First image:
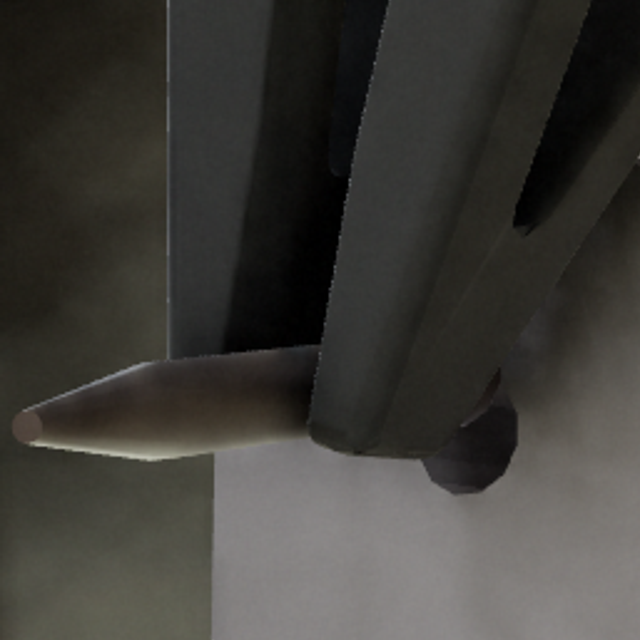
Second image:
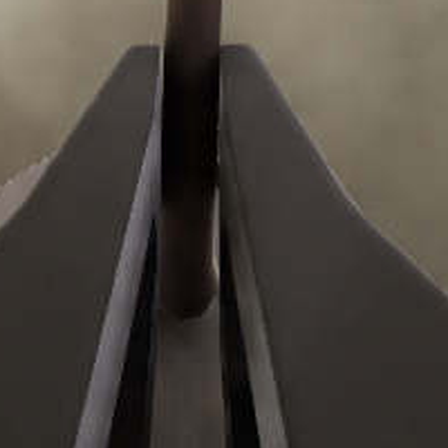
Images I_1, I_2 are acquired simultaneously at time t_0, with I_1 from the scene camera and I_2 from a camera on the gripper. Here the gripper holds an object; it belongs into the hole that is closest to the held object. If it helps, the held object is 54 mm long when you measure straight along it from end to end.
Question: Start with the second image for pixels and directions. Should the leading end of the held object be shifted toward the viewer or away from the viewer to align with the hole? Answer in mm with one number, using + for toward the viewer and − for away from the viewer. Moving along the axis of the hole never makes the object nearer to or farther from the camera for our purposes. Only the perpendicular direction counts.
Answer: -3.8
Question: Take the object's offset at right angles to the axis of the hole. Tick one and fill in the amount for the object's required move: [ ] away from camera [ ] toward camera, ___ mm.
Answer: Away from camera, 3.8 mm
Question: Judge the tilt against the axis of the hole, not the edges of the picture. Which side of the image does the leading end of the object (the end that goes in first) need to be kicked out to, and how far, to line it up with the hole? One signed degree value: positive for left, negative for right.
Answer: 16°
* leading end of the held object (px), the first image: (458, 372)
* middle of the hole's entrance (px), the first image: (467, 434)
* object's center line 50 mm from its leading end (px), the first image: (69, 419)
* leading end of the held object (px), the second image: (184, 295)
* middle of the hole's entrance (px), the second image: (177, 286)
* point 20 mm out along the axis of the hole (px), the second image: (237, 143)
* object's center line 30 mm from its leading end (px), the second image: (192, 38)
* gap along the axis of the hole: 3.3 mm
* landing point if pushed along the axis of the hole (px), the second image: (175, 318)
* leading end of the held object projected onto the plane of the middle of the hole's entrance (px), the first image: (487, 377)
